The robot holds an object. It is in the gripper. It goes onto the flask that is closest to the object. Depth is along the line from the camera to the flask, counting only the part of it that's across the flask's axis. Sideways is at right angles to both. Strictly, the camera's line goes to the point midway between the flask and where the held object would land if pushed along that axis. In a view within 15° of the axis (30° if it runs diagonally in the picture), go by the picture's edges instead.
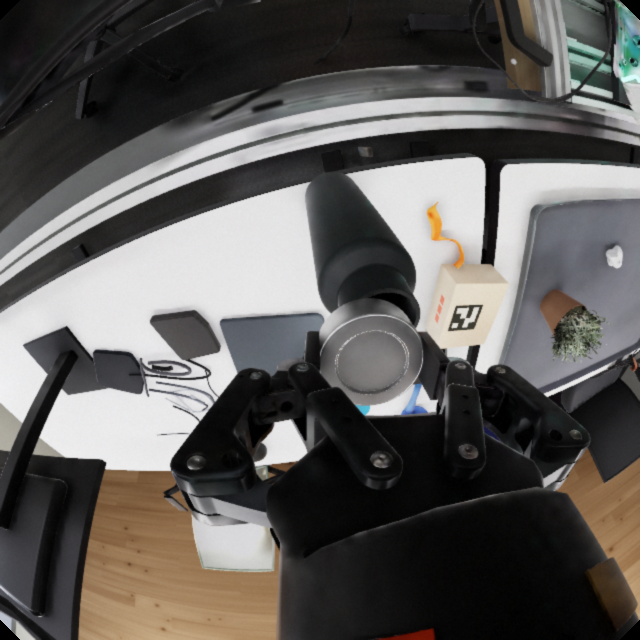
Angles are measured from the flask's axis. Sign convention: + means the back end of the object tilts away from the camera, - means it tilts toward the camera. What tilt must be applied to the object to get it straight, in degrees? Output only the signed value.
+16
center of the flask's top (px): x=382, y=322
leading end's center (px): x=366, y=344
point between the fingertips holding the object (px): x=366, y=343
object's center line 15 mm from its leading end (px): x=370, y=357
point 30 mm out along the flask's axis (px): x=396, y=358
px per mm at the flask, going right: 1.6
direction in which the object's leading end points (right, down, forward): [-0.01, -0.40, 0.92]
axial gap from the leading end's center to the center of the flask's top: 13.4 mm
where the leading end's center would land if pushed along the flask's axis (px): x=362, y=329
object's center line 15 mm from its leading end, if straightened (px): x=371, y=363
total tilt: 16 deg
